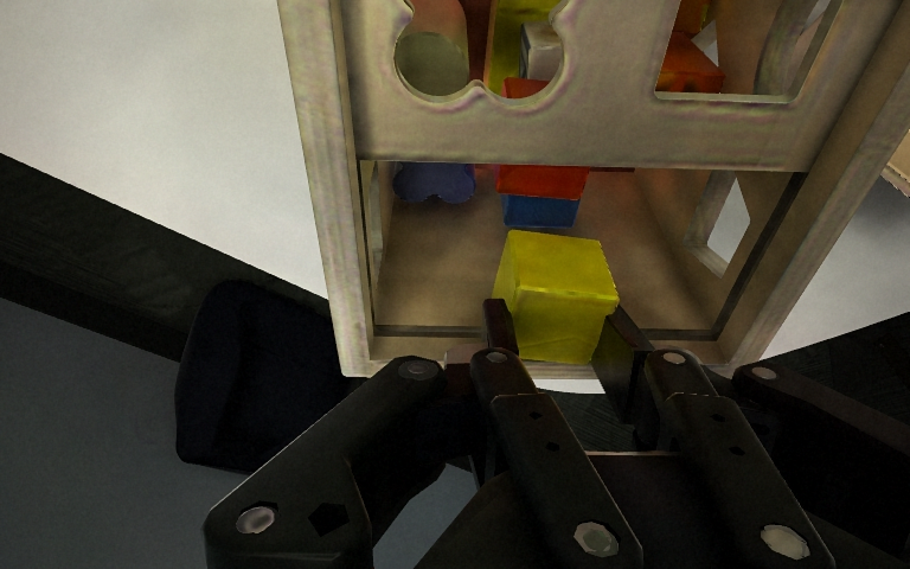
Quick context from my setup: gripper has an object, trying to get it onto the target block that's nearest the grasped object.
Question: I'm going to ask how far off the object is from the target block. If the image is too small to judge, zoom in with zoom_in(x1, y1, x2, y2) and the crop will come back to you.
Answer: zoom_in(360, 110, 650, 400)
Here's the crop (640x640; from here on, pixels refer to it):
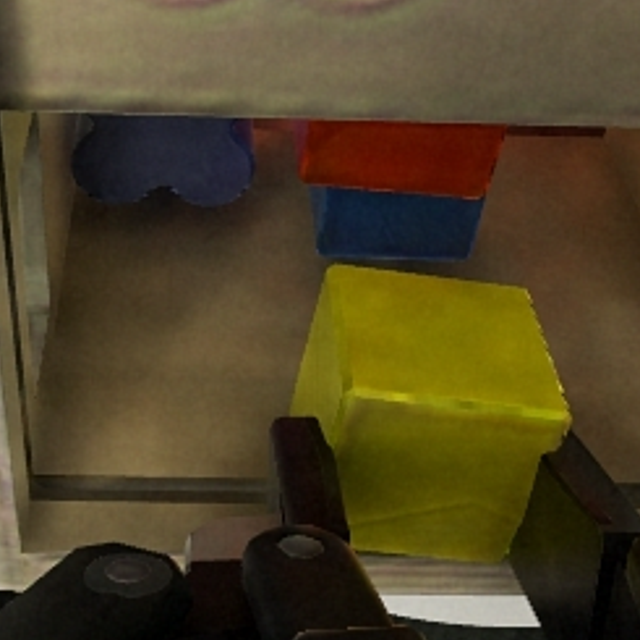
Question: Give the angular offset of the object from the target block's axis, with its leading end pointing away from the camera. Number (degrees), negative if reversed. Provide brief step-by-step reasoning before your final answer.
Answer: If it were straight, the object would be seen about 41° from end-on
It's seen about 41° from end-on
Its back end leans 41 - 41 = 0°
Answer: 0
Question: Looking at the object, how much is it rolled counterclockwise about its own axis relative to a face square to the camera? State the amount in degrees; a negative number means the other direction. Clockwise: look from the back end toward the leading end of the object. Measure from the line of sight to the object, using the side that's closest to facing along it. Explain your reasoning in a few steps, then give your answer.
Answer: Across its leading end, its midline runs from (305, 340) to (499, 363)
Square to the camera, that would run from (305, 371) to (504, 332)
So it's rolled about 23° clockwise
Answer: -23
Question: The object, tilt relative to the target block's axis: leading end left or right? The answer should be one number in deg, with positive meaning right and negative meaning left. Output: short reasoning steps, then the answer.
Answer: Leading end at (403, 352)
20 mm back along its center line: (421, 445)
If it were straight, that would be at (422, 445)
The difference has a component of 0.1 px left
At about 7.28 px/mm, that's 0.1 / 7.28 = 0.0 mm
Its back end leans asin(0.0 / 20) = 0° that way
Answer: 0
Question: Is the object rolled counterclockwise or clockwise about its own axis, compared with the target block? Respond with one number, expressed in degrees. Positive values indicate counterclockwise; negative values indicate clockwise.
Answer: -6
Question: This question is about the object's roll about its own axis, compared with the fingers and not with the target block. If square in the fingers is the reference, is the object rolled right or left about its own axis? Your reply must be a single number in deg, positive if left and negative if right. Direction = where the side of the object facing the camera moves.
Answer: -7
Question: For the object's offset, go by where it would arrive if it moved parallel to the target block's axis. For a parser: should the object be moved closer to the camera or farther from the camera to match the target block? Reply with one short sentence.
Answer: It should be moved farther from the camera.
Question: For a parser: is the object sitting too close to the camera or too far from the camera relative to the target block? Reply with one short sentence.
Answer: It is too close to the camera.
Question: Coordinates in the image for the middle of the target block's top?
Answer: (406, 195)
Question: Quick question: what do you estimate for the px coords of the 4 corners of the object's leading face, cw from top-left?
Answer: (327, 259), (532, 285), (470, 433), (286, 412)
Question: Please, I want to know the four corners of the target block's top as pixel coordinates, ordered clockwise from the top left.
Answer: (335, 118), (505, 126), (470, 265), (316, 258)
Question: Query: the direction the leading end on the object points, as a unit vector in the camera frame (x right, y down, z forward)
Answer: [0.00, -0.66, 0.75]
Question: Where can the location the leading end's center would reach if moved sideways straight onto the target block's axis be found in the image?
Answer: (444, 356)
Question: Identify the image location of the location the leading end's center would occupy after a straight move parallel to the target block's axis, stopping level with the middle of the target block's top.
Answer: (371, 191)
